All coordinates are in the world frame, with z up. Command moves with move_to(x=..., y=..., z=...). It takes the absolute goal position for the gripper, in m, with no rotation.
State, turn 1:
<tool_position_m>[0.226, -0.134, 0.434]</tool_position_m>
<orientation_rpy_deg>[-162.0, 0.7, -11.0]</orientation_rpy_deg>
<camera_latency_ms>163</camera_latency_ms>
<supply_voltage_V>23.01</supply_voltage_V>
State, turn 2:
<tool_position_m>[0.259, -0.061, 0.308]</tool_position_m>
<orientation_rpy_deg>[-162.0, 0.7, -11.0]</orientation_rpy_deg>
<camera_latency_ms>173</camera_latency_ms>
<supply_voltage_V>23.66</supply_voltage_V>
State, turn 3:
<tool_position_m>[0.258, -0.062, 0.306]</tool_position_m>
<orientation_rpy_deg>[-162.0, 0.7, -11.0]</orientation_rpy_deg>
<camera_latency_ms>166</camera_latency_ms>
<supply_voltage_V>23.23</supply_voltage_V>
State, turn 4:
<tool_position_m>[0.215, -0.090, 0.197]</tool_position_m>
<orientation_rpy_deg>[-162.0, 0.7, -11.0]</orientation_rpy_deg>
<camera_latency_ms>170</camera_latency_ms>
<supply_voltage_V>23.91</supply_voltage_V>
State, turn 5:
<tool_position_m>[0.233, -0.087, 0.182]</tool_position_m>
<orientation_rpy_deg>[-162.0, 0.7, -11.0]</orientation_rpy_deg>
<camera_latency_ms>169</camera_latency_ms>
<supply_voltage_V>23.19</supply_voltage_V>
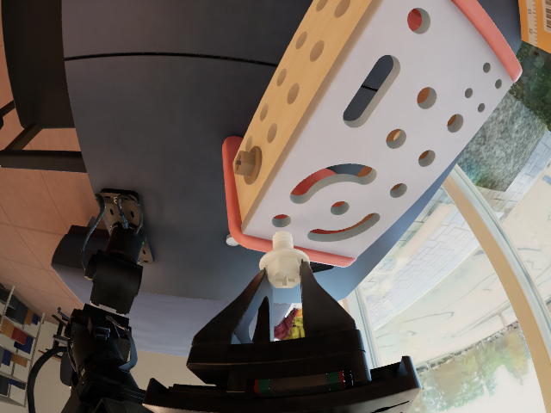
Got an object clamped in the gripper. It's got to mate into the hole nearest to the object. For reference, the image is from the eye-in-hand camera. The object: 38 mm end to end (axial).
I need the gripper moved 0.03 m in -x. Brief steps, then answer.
Now at [0.233, -0.087, 0.182]
Move by [-0.030, 0.000, 0.000]
x: 0.233 - 0.030 = 0.203
y: -0.087 + 0.000 = -0.087
z: 0.182 + 0.000 = 0.182
Answer: move_to(x=0.203, y=-0.087, z=0.182)

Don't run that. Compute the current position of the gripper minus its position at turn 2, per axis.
[-0.026, -0.026, -0.126]

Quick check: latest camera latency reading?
169 ms
